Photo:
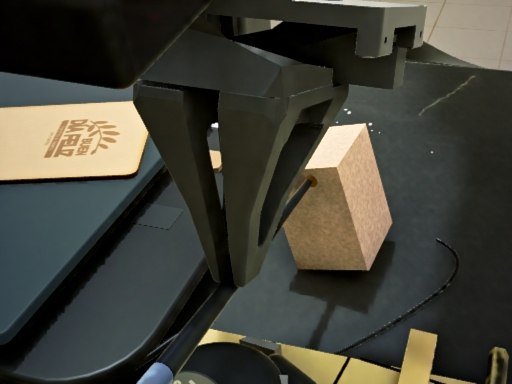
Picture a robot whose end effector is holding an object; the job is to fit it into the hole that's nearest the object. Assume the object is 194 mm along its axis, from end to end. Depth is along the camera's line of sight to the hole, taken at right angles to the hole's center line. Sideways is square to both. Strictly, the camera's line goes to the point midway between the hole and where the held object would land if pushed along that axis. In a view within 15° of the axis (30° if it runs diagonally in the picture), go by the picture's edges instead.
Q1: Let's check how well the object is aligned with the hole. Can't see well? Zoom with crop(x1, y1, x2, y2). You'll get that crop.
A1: crop(250, 140, 350, 240)
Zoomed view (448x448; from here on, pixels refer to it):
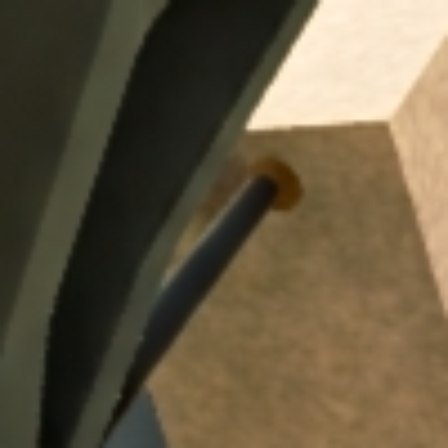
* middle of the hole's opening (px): (273,185)
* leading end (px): (263,189)
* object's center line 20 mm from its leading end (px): (186,287)
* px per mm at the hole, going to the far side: 7.7
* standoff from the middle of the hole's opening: 1.2 mm
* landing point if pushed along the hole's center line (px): (267,183)
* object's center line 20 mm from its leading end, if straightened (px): (186,299)

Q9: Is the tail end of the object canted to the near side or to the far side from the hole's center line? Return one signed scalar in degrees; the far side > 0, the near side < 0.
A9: -4

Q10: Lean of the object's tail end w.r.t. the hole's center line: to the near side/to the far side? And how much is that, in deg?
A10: near side, 4°

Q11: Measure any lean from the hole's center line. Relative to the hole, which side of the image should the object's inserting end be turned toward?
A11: Left

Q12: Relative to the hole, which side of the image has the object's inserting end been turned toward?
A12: Right
